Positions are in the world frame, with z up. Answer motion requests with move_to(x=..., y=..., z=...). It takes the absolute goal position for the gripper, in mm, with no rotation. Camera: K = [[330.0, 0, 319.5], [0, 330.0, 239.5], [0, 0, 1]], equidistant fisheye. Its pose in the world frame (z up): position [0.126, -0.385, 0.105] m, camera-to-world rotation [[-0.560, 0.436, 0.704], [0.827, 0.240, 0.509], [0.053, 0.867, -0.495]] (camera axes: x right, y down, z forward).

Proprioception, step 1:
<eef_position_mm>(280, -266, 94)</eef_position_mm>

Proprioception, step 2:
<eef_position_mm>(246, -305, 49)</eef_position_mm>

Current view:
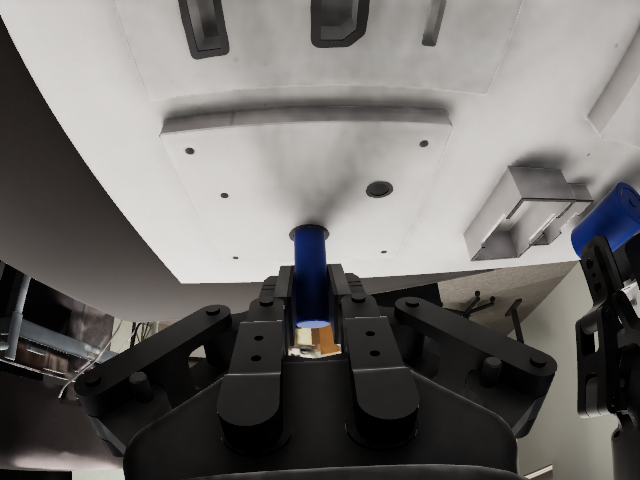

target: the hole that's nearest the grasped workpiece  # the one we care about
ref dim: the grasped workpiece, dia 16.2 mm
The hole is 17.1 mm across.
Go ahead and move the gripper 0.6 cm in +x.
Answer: move_to(x=252, y=-305, z=49)
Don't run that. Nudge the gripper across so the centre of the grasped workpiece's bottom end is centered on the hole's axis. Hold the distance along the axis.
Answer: move_to(x=248, y=-304, z=49)
